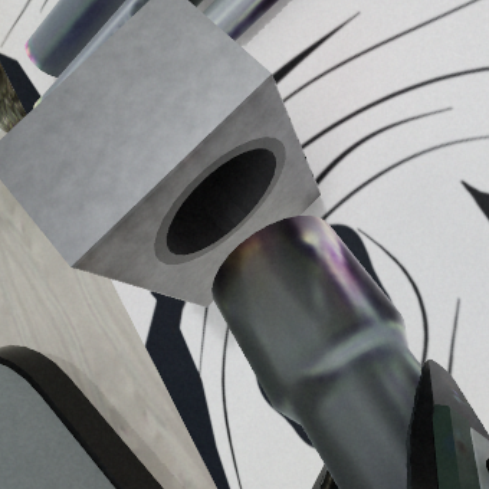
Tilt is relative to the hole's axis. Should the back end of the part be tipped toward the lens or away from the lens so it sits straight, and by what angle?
Away from the lens, 17°
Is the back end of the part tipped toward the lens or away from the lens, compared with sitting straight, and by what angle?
Toward the lens, 17°
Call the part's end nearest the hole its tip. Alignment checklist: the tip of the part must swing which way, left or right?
left
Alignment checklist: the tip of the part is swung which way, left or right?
right
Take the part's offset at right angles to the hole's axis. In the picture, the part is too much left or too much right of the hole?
Too much left
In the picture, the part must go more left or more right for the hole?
More right
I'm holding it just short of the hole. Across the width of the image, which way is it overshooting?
To the left.
